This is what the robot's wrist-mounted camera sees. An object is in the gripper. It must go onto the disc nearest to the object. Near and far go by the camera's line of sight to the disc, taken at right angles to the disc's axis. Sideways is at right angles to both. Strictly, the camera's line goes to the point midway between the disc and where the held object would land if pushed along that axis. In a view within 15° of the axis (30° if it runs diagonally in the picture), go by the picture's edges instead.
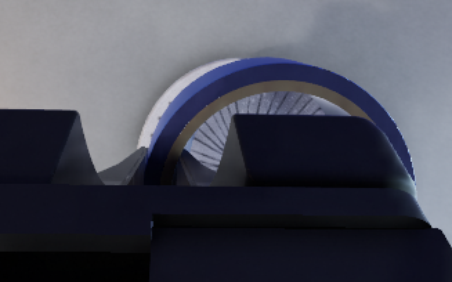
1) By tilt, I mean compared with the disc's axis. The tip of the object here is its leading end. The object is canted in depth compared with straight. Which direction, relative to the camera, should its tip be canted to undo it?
Away from the camera
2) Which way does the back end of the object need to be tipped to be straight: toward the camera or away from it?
The back end needs to be tipped toward the camera.
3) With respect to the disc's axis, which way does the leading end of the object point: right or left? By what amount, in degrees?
0.4 degrees left
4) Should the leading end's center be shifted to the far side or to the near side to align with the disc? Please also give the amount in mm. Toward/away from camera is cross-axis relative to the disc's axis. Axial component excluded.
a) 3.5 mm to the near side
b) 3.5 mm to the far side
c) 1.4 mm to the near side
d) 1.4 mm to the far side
d
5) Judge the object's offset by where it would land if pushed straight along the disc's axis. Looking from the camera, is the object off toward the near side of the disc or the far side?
Near side
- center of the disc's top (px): (245, 169)
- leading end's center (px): (264, 172)
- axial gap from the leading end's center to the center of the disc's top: 21.3 mm
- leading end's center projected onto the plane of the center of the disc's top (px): (255, 159)
